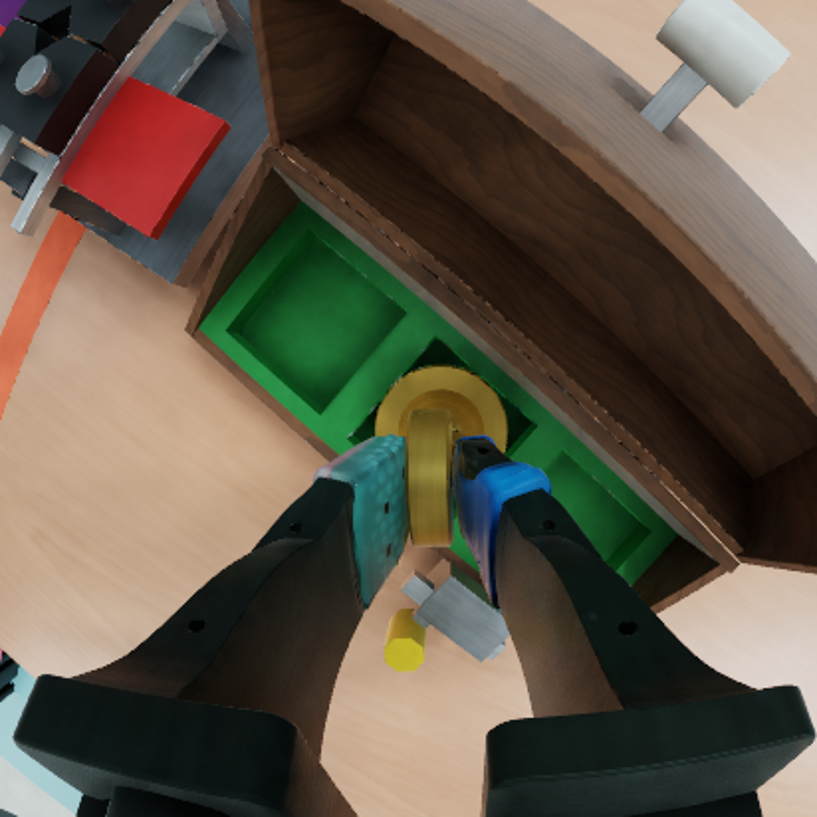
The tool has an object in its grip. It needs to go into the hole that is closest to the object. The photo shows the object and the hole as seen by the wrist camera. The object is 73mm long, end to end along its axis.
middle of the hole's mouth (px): (441, 431)
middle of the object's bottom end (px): (441, 428)
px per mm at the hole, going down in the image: 3.2
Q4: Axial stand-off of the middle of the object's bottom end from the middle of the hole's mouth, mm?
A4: Unclear from nearly end-on: probably 0 to 6 mm. A side view would settle it.
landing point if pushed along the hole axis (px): (441, 428)
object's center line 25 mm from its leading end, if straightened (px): (440, 438)
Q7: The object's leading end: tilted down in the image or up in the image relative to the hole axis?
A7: up
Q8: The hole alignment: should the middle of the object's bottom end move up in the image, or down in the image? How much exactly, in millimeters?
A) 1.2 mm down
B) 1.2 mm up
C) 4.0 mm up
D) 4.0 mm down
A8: A
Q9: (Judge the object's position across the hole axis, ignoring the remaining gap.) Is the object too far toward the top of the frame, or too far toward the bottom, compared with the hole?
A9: Too far toward the top
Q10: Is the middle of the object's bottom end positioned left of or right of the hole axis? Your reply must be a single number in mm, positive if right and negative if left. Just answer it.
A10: 0.0
